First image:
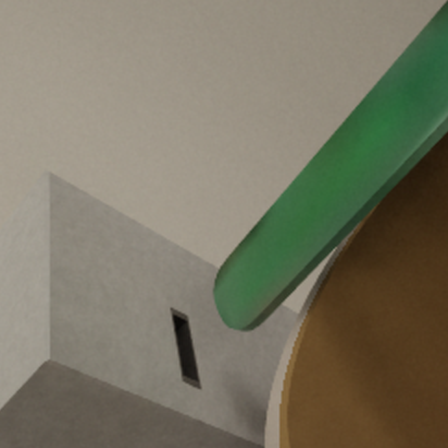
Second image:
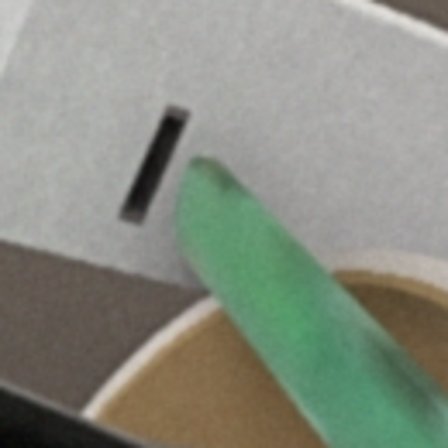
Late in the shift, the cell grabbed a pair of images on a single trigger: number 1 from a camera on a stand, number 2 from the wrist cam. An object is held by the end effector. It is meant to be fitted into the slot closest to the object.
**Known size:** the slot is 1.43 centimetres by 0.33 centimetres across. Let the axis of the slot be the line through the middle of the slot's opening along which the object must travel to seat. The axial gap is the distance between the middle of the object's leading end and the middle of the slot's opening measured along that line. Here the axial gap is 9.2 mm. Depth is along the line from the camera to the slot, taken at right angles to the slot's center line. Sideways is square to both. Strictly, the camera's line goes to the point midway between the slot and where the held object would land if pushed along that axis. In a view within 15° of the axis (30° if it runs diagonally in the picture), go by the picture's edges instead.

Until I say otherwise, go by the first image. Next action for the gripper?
Tilt the object's back end 4 degrees down in the image and 5 degrees farther from the camera, pivoting on its leading end. Twist it 13 degrees clockwise, as seen from its back end. Then guide it straight in.

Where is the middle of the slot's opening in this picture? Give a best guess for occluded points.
(185, 346)

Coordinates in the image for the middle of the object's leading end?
(223, 313)

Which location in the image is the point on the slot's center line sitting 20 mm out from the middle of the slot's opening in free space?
(267, 270)

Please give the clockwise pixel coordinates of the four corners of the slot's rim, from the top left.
(172, 313), (187, 320), (198, 382), (183, 375)

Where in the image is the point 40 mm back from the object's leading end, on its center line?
(398, 119)

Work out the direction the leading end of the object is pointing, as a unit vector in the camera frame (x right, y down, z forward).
[-0.57, 0.61, 0.55]

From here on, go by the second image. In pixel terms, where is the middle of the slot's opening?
(154, 165)

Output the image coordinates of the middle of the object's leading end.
(186, 190)

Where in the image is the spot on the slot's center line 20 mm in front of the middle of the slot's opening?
(219, 226)

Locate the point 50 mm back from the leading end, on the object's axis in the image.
(358, 392)

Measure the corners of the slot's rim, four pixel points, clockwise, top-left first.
(165, 114), (185, 121), (143, 215), (123, 209)

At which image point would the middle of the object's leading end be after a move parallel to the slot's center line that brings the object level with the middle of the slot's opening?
(157, 164)

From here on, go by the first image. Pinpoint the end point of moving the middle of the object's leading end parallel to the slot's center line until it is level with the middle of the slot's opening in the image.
(187, 346)

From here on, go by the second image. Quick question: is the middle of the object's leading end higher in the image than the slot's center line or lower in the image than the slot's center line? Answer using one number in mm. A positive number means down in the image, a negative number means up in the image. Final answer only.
-0.4

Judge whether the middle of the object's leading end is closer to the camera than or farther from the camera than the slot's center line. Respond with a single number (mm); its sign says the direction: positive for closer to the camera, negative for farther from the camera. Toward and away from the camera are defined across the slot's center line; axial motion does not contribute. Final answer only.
-0.3
